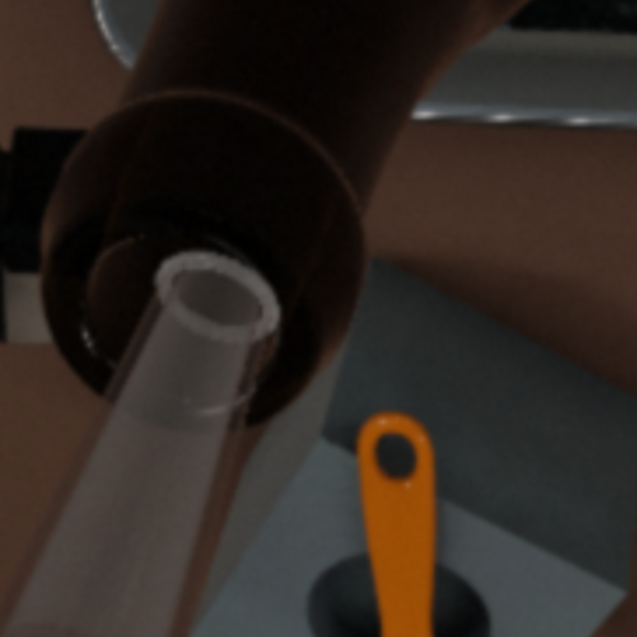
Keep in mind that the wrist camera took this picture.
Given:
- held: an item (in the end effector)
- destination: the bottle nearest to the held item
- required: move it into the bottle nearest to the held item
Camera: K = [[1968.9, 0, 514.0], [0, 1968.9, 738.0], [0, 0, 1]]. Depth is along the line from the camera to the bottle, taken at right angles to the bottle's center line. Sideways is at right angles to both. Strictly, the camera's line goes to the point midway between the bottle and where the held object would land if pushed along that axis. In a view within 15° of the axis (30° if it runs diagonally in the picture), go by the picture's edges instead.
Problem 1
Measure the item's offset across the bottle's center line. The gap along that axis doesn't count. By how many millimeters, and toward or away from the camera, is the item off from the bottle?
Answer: 7.7 mm toward the camera.

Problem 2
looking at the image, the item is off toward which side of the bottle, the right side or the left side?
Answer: the right side

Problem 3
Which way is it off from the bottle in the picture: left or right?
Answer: Right

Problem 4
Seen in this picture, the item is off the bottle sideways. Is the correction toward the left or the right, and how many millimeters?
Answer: Toward the left, 2.5 mm

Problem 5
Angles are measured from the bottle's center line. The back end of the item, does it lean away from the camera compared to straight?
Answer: Yes

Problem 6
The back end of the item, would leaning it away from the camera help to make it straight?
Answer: No

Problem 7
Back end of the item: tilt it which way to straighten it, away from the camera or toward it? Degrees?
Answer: Toward the camera, 17.0°
